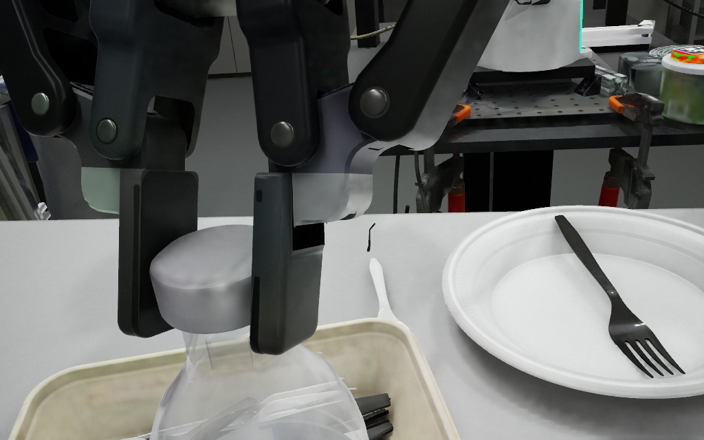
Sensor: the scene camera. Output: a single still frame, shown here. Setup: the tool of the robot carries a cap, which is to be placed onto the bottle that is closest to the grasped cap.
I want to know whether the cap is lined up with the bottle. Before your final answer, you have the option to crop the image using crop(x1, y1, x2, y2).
crop(110, 220, 300, 410)
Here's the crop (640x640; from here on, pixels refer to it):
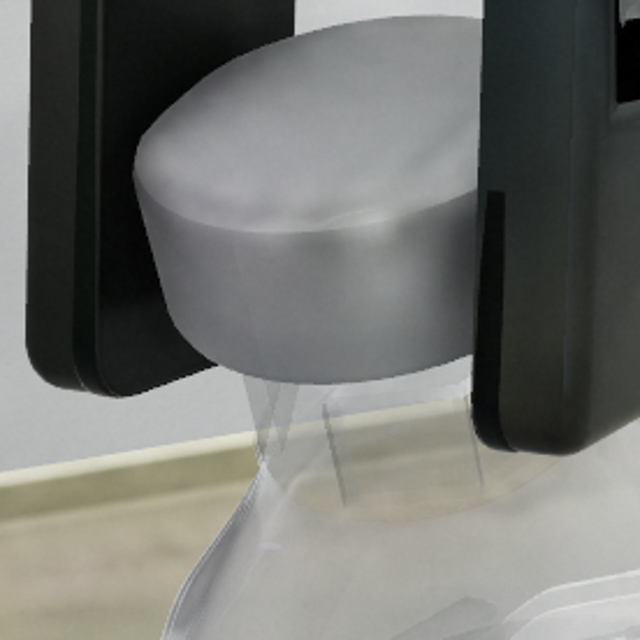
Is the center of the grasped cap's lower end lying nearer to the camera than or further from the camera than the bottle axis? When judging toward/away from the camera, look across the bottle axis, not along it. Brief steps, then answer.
Lower end at [389, 261], bottle at [410, 305]
Gap along the axis ≈ 5.1 mm
Pushed straight on, it lands at [402, 322]
Its miss has a component of 14.5 px nearer to the camera
Scale that way ≈ 7.92 px/mm
Offset = 14.5 / 7.92 = 1.8 mm
=> Nearer
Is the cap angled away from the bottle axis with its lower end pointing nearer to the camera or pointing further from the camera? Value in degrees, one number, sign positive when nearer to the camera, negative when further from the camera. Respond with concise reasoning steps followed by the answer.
If it were straight, the cap would be seen about 58° from end-on
It's seen about 59° from end-on
Its top leans 59 - 58 = 1° further from the camera, so its lower end points nearer to the camera
=> 1
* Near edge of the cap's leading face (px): [413, 381]
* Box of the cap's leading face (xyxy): [171, 150, 603, 393]
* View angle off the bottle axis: 57°
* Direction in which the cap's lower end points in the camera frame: [0.09, 0.89, 0.44]
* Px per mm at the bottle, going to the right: 14.5
